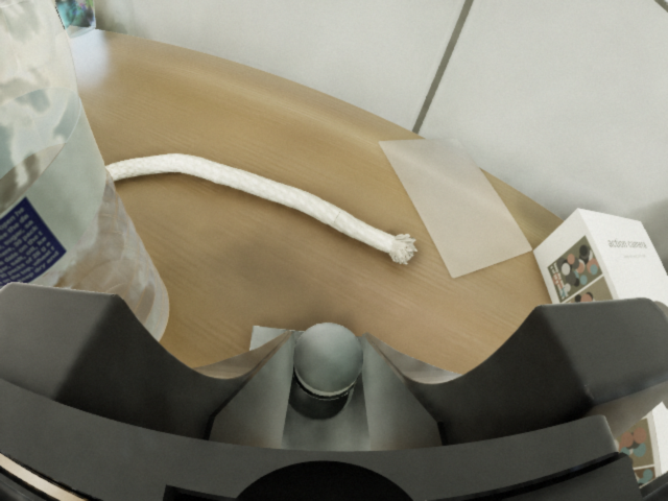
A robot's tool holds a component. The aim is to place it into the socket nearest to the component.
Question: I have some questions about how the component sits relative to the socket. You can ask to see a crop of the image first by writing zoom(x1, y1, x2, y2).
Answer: zoom(240, 300, 420, 480)
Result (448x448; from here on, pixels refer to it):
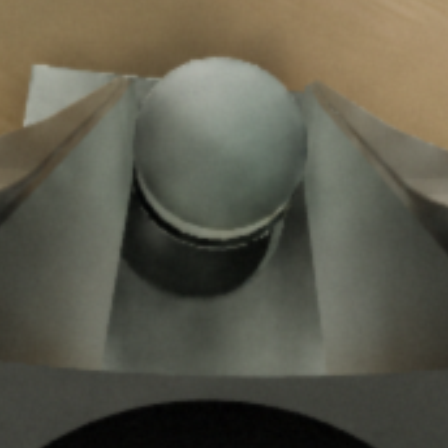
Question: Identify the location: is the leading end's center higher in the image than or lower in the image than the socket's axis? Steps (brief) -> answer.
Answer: Leading end at x=215, y=162, socket at x=196, y=208
Gap along the axis ≈ 2.2 mm
Pushed straight in, it lands at x=213, y=165
Its miss has a component of 43.8 px up in the image
Scale that way ≈ 5.51 px/mm
Offset = 43.8 / 5.51 = 7.9 mm
=> Higher
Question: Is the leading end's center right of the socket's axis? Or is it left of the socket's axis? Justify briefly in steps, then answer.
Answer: Leading end at x=215, y=162, socket at x=196, y=208
Gap along the axis ≈ 2.2 mm
Pushed straight in, it lands at x=213, y=165
Its miss has a component of 15.7 px right
Scale that way ≈ 5.74 px/mm
Offset = 15.7 / 5.74 = 2.7 mm
=> Right
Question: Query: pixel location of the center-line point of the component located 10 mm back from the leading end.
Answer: x=220, y=147
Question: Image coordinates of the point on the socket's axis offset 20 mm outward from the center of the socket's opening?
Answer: x=214, y=185
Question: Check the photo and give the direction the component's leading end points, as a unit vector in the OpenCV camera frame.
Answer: [-0.12, 0.57, 0.82]
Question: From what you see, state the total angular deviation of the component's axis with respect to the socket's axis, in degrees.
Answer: 4°
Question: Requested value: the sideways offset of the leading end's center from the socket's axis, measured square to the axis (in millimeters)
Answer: 8.4 mm
